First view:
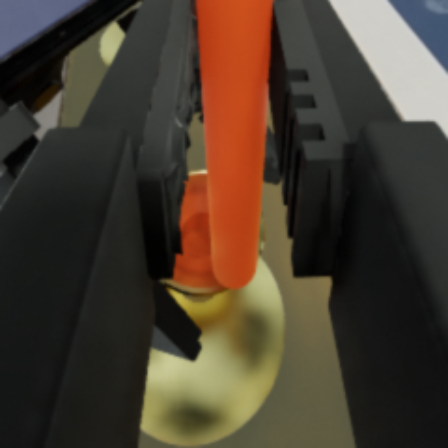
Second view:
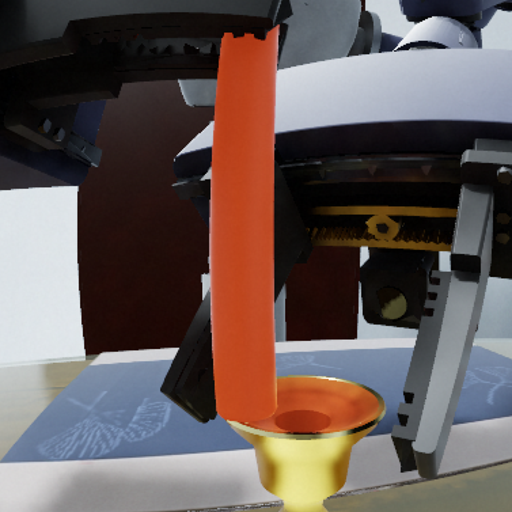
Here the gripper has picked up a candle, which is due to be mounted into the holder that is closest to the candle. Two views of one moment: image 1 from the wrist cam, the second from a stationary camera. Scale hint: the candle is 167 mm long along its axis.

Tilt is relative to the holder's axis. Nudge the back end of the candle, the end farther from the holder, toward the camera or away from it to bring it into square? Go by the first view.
Away from it

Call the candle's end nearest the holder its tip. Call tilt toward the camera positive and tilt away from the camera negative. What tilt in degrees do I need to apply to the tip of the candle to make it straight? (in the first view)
+1.6°

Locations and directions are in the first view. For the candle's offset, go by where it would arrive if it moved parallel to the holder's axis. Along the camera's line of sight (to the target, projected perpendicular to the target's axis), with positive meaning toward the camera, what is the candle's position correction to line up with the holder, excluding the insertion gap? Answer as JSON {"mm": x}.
{"mm": -10.0}

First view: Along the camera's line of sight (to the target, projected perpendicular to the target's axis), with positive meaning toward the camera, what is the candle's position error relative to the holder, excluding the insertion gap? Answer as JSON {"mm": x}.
{"mm": 10.0}

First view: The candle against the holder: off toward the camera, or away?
toward the camera

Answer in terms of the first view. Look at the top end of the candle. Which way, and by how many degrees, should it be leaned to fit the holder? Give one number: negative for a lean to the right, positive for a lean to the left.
-4.3°

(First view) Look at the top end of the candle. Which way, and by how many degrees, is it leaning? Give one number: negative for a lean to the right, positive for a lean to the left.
+4.3°

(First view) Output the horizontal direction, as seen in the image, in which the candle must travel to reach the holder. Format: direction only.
left
